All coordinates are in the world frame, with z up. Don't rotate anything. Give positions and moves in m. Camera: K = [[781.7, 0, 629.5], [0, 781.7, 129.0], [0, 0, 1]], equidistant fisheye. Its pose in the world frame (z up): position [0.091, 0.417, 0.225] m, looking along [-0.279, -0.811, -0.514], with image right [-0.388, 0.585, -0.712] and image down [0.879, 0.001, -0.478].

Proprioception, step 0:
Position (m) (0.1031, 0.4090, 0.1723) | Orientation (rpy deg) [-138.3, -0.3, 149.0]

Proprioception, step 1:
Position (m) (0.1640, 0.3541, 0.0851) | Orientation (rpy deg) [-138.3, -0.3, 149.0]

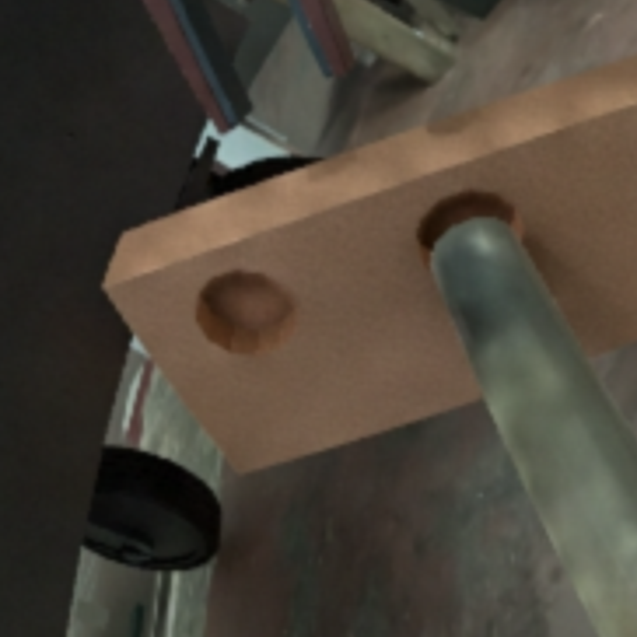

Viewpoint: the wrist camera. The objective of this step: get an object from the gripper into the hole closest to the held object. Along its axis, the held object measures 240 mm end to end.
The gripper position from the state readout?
(0.1640, 0.3541, 0.0851)

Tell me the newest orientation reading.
[-138.3, -0.3, 149.0]

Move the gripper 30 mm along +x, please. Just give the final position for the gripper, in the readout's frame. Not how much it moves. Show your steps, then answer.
Now at (0.1640, 0.3541, 0.0851)
Move by (0.0300, 0.0000, 0.0000)
x: 0.1640 + 0.0300 = 0.1940
y: 0.3541 + 0.0000 = 0.3541
z: 0.0851 + 0.0000 = 0.0851
So: (0.1940, 0.3541, 0.0851)
